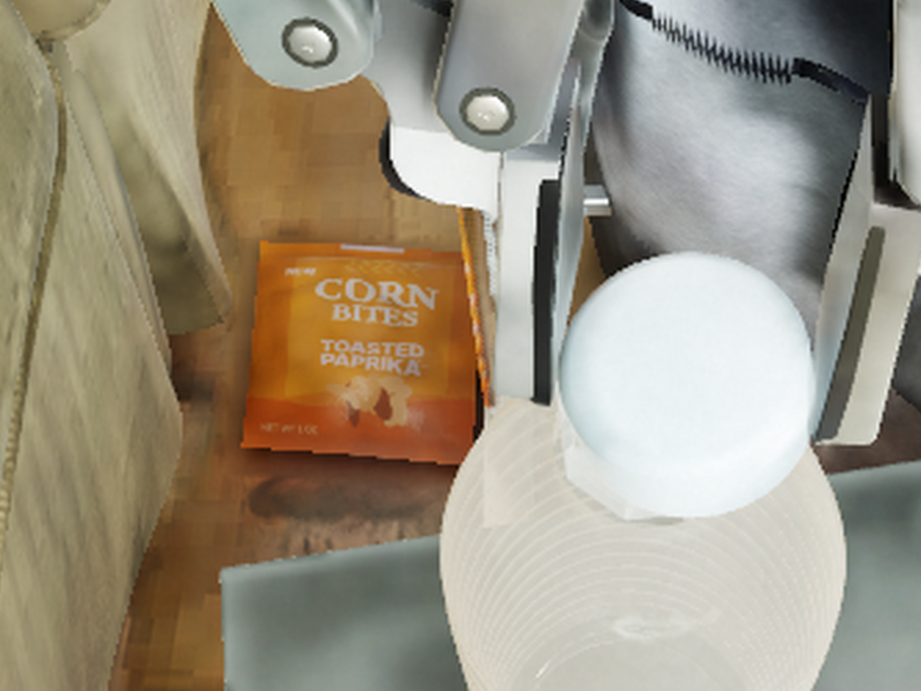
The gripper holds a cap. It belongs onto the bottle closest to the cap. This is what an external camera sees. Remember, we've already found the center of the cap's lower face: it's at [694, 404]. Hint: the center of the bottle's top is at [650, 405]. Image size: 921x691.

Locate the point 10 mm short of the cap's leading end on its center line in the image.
[683, 367]
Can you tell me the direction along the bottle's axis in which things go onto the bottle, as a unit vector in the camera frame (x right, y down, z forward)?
[0.01, 0.52, 0.86]
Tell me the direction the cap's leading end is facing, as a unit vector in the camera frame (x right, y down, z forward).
[0.20, 0.53, 0.82]
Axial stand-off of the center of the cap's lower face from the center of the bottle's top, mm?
5 mm
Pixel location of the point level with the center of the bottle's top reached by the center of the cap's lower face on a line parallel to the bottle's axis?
[692, 421]
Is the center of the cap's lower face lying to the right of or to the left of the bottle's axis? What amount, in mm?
Right, 6 mm
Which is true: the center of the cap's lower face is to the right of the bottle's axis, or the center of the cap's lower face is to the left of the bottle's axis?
Right
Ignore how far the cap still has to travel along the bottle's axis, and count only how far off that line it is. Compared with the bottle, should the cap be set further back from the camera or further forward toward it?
Further back
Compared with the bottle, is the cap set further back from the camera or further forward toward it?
Further forward
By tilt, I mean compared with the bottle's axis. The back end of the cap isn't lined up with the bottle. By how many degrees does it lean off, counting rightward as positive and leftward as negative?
-11°
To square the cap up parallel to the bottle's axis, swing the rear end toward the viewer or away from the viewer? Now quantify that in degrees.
0 degrees
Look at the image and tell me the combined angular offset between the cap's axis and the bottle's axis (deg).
11 degrees
